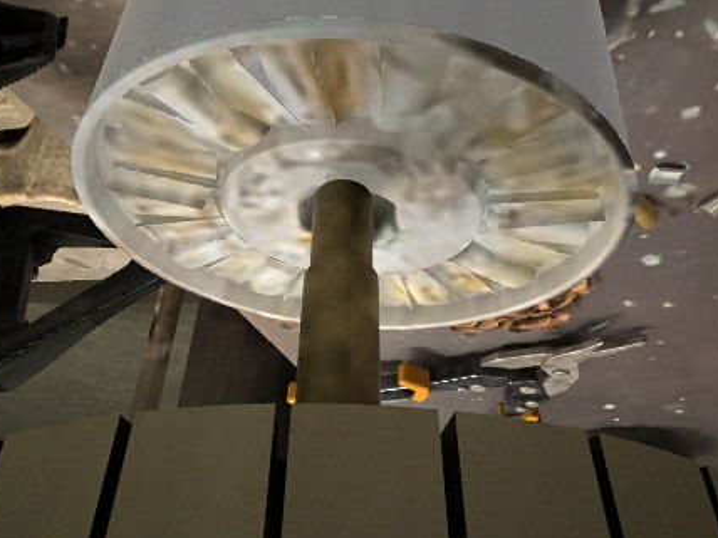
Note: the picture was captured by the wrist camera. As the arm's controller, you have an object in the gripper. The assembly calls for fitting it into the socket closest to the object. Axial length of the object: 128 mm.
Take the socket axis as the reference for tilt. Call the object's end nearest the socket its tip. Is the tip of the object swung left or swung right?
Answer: It's swung left.
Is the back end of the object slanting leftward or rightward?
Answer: It slants rightward.
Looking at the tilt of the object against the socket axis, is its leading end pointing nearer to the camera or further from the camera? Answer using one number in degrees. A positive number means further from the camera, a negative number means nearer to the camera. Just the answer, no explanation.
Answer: +9
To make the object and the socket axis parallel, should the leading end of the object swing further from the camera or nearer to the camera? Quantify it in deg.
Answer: Nearer, 9°
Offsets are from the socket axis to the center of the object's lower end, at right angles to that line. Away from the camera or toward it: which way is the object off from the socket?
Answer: toward
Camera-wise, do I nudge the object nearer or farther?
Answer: farther
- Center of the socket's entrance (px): x=350, y=218
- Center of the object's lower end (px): x=343, y=198
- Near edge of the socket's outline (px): x=353, y=190
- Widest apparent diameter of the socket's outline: 103 px
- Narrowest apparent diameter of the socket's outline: 53 px
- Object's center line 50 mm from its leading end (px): x=337, y=412
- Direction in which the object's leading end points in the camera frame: [0.01, -0.70, 0.71]
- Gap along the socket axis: 3.2 mm
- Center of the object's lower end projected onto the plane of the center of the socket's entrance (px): x=344, y=186
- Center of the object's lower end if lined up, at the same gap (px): x=349, y=229
